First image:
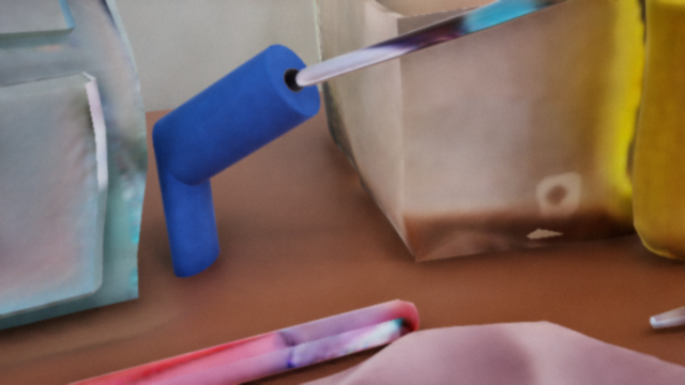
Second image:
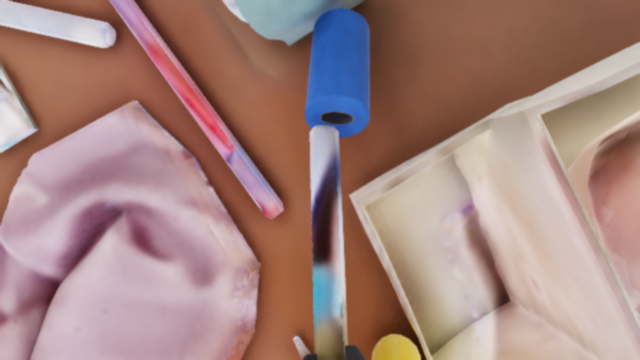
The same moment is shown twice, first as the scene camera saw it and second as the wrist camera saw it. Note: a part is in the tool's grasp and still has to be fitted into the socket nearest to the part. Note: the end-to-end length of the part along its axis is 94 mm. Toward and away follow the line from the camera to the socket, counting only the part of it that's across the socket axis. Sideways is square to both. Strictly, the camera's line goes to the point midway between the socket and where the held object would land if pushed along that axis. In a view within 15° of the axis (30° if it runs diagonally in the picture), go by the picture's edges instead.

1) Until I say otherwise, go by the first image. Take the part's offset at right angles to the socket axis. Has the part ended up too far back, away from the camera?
No
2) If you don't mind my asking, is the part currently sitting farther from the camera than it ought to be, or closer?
closer
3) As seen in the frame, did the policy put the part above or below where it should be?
Below
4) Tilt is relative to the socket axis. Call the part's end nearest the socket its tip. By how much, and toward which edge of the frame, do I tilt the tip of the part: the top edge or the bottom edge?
12° toward the bottom edge
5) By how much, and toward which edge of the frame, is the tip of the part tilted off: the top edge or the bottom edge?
12° toward the top edge
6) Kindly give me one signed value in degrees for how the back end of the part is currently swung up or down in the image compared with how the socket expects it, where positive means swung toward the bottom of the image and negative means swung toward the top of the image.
+12°
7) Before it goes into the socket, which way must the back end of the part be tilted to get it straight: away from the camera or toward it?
The back end must be tilted 5° toward the camera.
